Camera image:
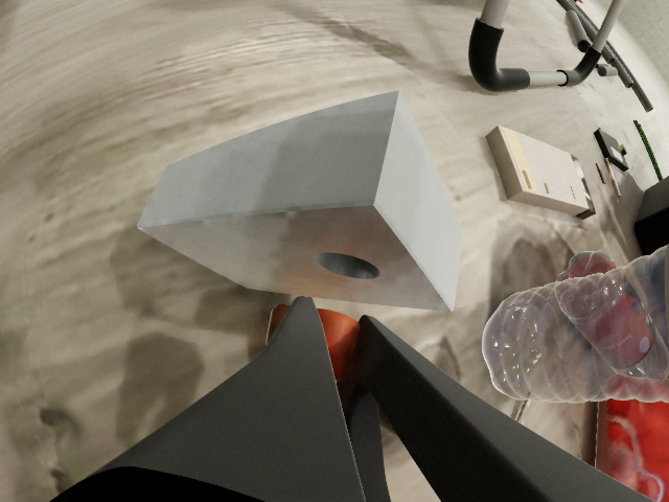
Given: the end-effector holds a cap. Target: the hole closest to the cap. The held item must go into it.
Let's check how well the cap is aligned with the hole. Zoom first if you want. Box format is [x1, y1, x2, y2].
[280, 240, 420, 380]
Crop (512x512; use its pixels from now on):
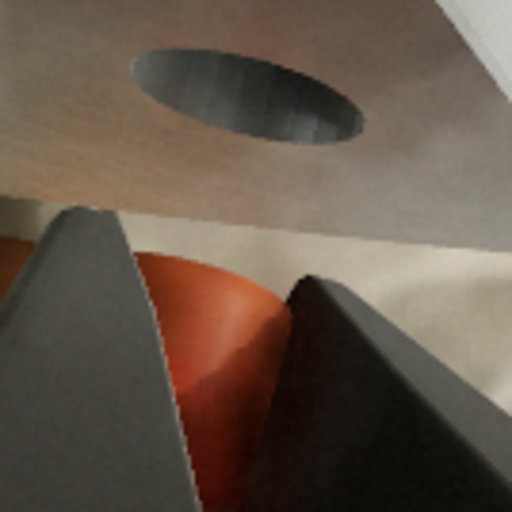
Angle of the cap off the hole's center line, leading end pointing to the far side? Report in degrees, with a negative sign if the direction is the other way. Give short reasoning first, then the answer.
If it were straight, the cap would be seen about 81° from end-on
It's seen about 77° from end-on
Its rear end leans 81 - 77 = 4° to the near side, so its leading end points to the far side
Answer: +4
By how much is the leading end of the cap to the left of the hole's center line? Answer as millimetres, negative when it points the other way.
+0.2
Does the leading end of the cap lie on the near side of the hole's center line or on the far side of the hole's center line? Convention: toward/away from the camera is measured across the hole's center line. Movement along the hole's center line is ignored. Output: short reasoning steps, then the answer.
Leading end at (195, 282), hole at (246, 99)
Gap along the axis ≈ 11.2 mm
Pushed straight in, it lands at (240, 111)
Its miss has a component of 12.8 px to the far side
Scale that way ≈ 4.98 px/mm
Offset = 12.8 / 4.98 = 2.6 mm
Answer: Far side
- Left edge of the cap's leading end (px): (94, 254)
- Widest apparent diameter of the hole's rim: 244 px
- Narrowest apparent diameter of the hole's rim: 77 px
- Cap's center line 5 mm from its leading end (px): (173, 361)
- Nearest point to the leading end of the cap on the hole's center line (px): (199, 276)
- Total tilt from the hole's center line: 4°
